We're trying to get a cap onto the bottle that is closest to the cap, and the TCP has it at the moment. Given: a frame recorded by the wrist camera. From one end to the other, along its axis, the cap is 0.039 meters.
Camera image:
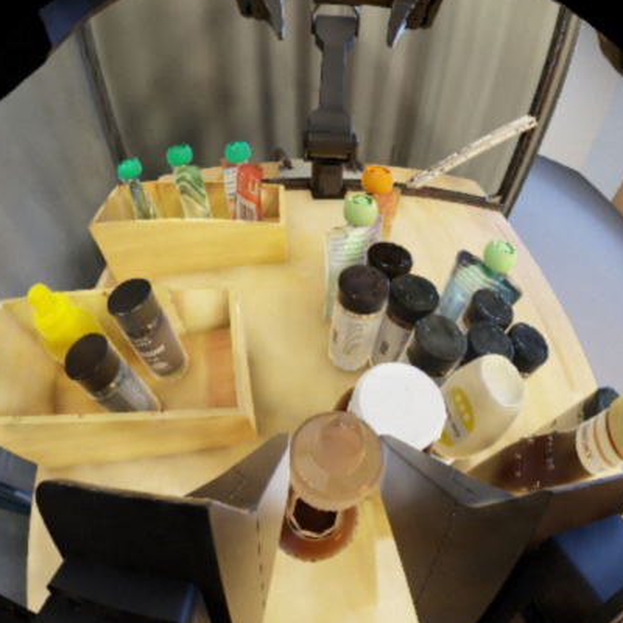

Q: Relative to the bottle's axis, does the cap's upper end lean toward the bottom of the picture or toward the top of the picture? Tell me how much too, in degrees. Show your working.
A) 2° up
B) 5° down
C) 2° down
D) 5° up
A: Lower end at [331, 469]
30 mm back along its center line: [343, 434]
If it were straight, that would be at [341, 444]
The difference has a component of 9.8 px toward the top of the picture
At about 3.59 px/mm, that's 9.8 / 3.59 = 2.7 mm
Its upper end leans asin(2.7 / 30) = 5° that way, so its lower end points toward the bottom of the picture
So: D
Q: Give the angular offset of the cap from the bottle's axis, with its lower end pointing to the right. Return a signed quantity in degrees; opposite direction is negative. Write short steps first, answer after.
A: Lower end at [331, 469]
30 mm back along its center line: [343, 434]
If it were straight, that would be at [341, 444]
The difference has a component of 2.5 px to the right
At about 3.75 px/mm, that's 2.5 / 3.75 = 0.7 mm
Its upper end leans asin(0.7 / 30) = 1° that way, so its lower end points to the left
So: -1
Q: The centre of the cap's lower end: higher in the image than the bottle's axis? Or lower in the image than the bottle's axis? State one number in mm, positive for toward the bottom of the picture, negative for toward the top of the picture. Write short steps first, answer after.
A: Lower end at [331, 469], bottle at [316, 509]
Gap along the axis ≈ 31.0 mm
Pushed straight on, it lands at [325, 484]
Its miss has a component of 25.0 px toward the top of the picture
Scale that way ≈ 2.22 px/mm
Offset = 25.0 / 2.22 = 11.3 mm
So: -11.3
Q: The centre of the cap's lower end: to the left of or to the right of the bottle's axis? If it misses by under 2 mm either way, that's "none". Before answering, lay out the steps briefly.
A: Lower end at [331, 469], bottle at [316, 509]
Gap along the axis ≈ 31.0 mm
Pushed straight on, it lands at [325, 484]
Its miss has a component of 8.7 px to the right
Scale that way ≈ 2.28 px/mm
Offset = 8.7 / 2.28 = 3.8 mm
So: right
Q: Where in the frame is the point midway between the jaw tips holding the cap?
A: [326, 448]
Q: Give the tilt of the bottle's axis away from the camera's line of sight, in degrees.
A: 6°
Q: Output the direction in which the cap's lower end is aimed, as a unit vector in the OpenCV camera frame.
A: [-0.03, 0.53, 0.85]
